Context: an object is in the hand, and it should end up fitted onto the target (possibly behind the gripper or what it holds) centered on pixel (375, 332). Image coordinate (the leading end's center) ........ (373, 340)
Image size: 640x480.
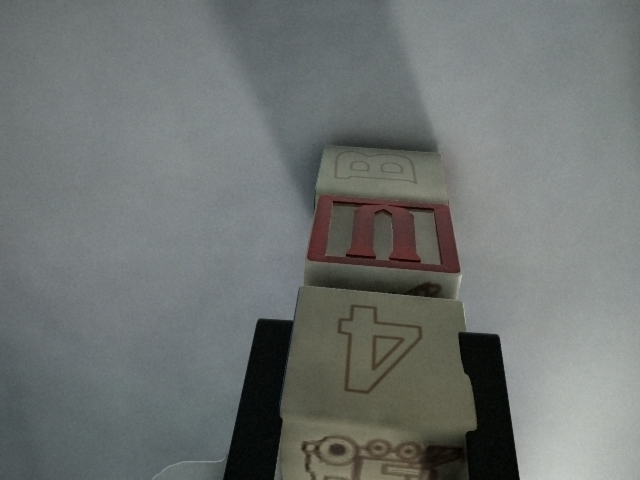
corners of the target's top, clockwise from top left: (303, 260), (463, 274), (440, 397), (298, 383)
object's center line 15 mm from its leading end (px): (371, 403)
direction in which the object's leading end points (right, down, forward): [0.09, -0.63, 0.77]
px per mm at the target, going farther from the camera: 4.0
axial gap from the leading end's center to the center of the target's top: 0.28 cm
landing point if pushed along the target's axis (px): (373, 332)
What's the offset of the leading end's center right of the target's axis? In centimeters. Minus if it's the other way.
-0.04
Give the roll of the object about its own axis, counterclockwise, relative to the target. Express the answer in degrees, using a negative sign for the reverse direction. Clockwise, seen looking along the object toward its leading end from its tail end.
-1
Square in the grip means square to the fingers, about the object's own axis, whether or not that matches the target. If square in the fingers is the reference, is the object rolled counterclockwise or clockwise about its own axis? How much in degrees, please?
2° clockwise
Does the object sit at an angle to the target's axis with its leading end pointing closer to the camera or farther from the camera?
closer
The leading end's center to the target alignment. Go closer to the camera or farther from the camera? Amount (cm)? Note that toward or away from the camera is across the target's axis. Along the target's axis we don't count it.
0.01 cm farther
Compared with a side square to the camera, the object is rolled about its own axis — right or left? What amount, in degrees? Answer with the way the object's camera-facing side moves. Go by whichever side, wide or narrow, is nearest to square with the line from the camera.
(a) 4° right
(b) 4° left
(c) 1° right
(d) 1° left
a
